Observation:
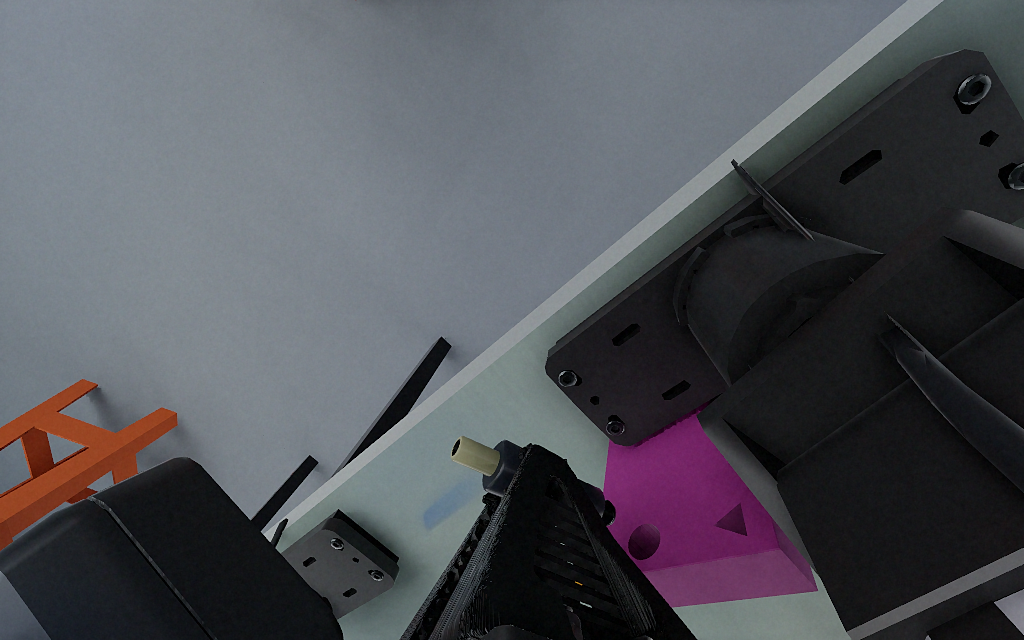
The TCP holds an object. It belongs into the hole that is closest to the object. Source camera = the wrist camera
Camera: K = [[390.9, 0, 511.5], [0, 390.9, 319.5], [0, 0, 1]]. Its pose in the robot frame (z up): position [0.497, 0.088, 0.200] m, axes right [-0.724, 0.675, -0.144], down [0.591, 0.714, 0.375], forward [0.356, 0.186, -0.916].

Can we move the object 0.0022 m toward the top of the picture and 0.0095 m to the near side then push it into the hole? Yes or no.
No. That move goes the wrong way. Swing the object's rear end 17° toward the top of the picture, pivoting on its leading end. Move the object 0.0022 m toward the top of the picture and 0.0095 m to the far side. Then guide it straight in.
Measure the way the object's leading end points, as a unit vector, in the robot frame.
[-0.24, 0.95, -0.18]
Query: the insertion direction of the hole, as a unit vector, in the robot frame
[0.00, 1.00, 0.00]
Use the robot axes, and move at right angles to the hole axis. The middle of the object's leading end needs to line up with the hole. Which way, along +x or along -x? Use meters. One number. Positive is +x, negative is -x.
0.0030
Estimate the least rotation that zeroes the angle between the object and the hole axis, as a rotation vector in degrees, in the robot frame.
[11, 0, -14]
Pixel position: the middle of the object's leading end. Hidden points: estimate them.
[609, 514]
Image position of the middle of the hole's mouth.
[643, 541]
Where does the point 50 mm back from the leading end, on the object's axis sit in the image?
[499, 466]
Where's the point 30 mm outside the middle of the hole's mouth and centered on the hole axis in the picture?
[599, 496]
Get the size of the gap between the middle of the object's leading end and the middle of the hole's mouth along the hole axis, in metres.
0.0284 m
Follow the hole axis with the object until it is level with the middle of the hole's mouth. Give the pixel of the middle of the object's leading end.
[654, 558]
